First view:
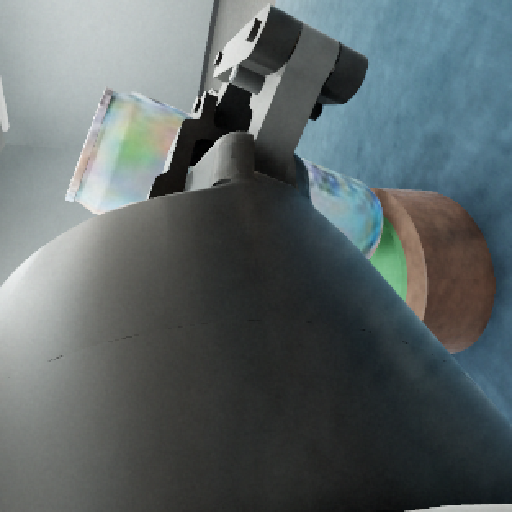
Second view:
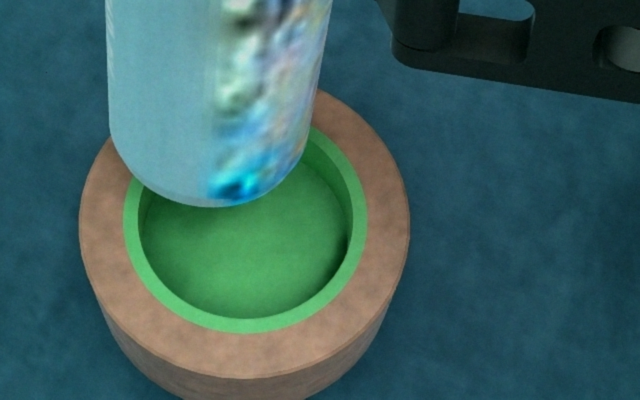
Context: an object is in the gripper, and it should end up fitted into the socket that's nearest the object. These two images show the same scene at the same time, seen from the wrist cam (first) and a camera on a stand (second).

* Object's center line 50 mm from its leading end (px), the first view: [279, 205]
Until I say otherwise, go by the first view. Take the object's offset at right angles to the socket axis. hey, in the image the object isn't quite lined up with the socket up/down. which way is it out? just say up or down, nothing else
up
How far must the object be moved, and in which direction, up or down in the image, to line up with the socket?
23 mm down
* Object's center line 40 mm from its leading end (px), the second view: [216, 34]
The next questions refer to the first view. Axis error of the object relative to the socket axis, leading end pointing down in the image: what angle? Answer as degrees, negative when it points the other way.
12.1
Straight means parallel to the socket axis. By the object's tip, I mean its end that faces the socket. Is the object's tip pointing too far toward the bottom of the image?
Yes
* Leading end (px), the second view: [208, 138]
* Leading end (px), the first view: [350, 228]
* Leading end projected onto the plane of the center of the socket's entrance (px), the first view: [362, 228]
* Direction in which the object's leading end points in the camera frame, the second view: [-0.13, 0.62, 0.77]
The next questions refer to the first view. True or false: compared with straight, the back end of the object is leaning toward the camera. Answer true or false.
true
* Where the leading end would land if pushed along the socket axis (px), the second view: [209, 151]
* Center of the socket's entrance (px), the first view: [365, 268]
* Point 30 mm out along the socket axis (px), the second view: [246, 171]
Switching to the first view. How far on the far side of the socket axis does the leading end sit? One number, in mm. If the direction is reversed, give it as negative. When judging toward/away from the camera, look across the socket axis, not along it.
1
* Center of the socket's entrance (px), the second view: [246, 215]
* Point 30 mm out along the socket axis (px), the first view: [318, 268]
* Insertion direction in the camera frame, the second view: [-0.07, 0.40, 0.92]
